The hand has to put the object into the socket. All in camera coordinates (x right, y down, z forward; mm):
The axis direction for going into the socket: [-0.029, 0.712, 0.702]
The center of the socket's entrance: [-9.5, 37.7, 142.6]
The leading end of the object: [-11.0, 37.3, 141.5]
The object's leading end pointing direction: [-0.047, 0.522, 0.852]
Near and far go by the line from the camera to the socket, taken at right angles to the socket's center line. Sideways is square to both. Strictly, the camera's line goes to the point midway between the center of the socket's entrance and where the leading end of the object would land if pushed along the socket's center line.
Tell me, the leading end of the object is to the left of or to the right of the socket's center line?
Left
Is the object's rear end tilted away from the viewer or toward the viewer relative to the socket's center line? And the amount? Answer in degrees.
14° toward
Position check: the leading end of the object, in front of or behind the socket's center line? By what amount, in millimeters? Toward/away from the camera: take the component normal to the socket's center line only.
0.3 mm in front
